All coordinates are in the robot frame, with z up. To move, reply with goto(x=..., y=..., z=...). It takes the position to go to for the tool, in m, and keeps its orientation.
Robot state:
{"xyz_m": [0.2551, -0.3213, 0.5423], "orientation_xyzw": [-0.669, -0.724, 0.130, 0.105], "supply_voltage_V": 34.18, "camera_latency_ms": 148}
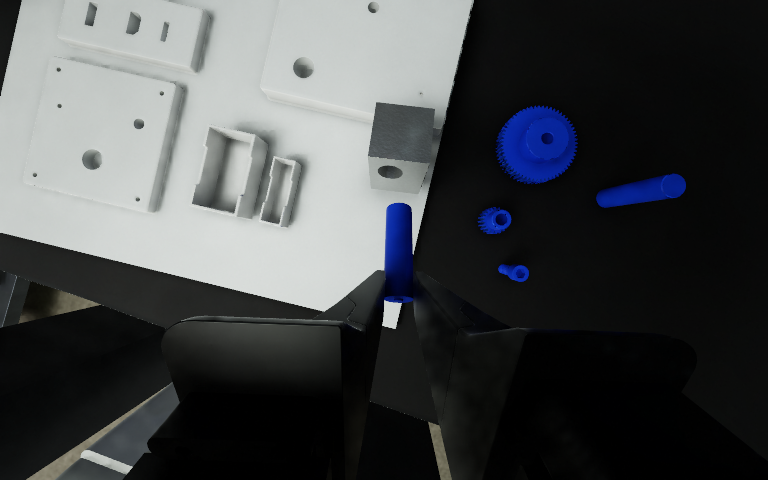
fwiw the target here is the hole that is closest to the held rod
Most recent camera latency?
148 ms
